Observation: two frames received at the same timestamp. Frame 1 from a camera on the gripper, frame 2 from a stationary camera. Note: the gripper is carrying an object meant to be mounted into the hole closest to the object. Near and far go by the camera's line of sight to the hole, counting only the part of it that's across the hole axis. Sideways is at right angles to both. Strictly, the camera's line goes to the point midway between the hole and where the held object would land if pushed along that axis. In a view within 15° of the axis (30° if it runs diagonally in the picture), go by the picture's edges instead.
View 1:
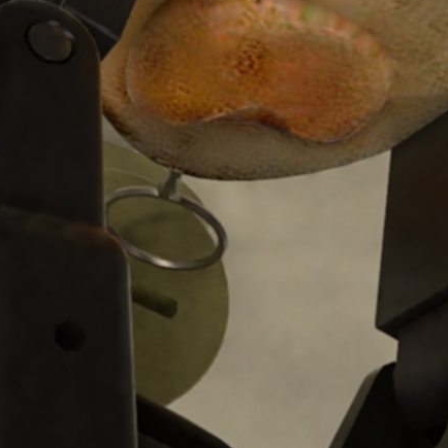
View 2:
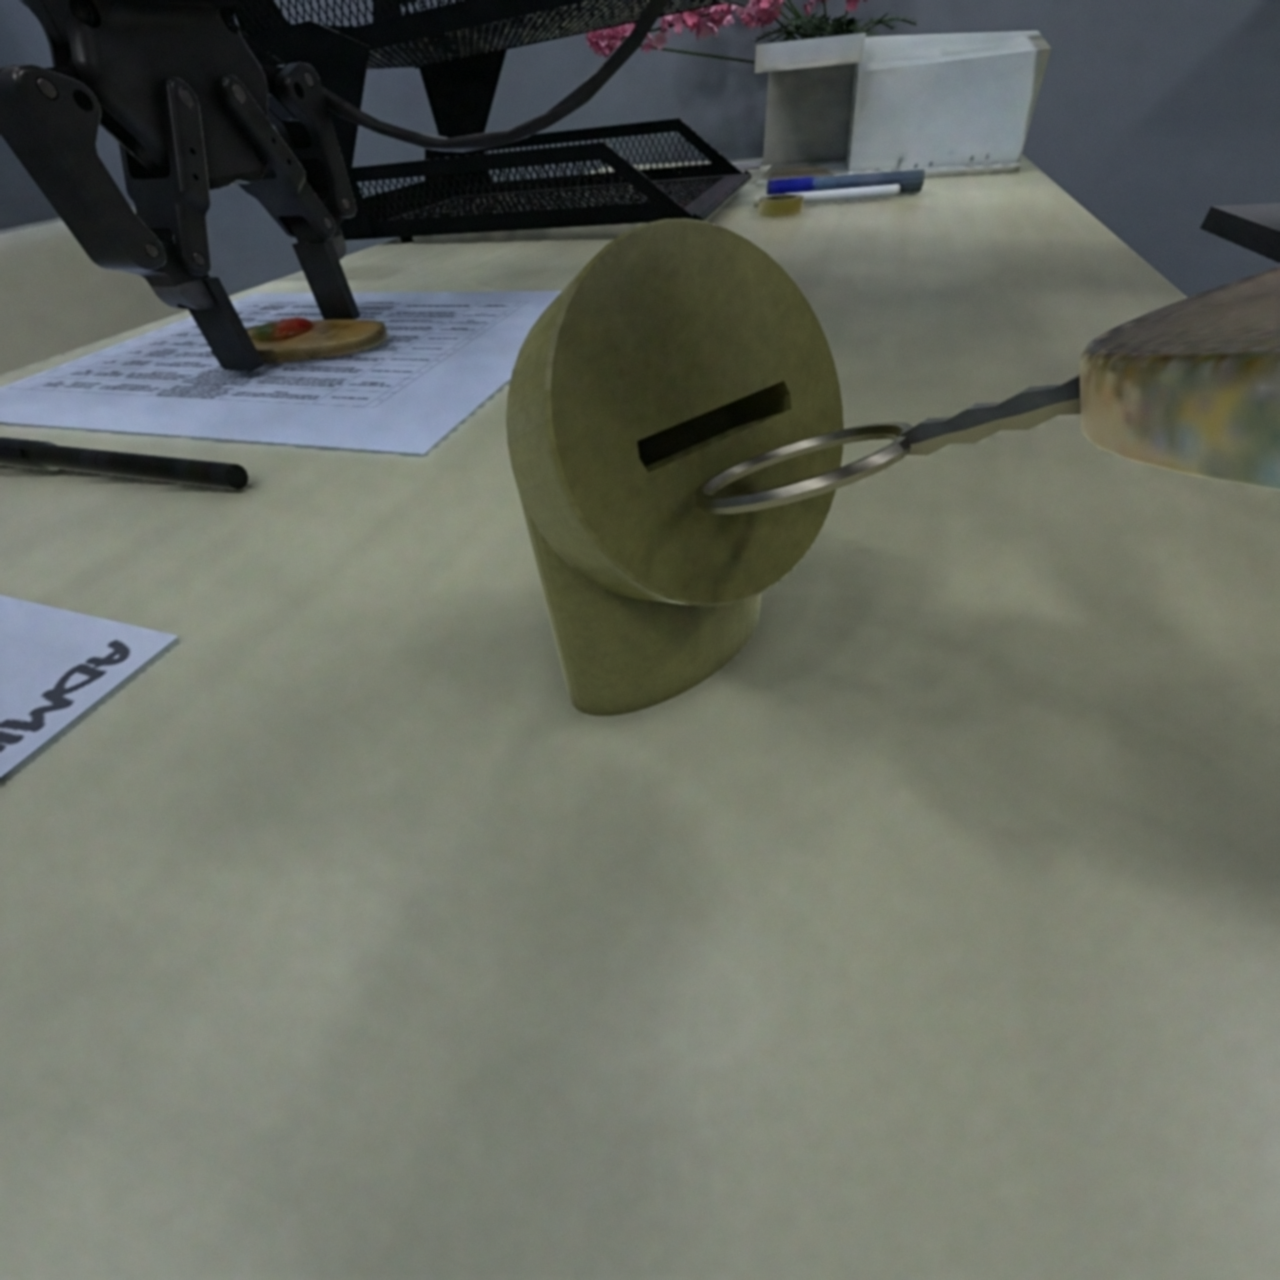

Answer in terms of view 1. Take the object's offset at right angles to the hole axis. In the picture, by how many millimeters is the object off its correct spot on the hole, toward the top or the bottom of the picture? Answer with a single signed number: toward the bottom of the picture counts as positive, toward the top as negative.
-5.5 mm
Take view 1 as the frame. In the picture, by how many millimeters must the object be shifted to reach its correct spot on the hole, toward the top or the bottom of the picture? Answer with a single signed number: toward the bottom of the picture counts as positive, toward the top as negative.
+5.5 mm
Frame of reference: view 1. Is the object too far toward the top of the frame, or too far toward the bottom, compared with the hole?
Too far toward the top
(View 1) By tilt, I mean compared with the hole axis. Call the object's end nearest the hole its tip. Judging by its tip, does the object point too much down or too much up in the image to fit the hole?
down
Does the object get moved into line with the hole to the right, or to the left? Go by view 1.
left
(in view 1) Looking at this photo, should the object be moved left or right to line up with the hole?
It should be moved left.
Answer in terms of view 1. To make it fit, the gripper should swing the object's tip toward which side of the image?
Right
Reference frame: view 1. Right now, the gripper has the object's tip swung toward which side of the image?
Left
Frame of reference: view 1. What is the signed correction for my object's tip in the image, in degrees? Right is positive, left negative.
3°
